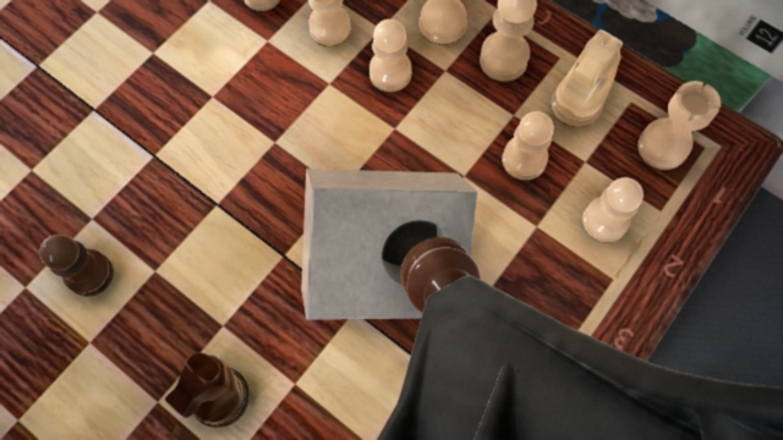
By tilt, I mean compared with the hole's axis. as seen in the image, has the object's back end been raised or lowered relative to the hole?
it's been lowered.
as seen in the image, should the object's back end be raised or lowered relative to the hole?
it should be raised.
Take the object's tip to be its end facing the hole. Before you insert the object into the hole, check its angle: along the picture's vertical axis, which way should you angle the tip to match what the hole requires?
Down
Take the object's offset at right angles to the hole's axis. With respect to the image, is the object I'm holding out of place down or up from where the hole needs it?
up
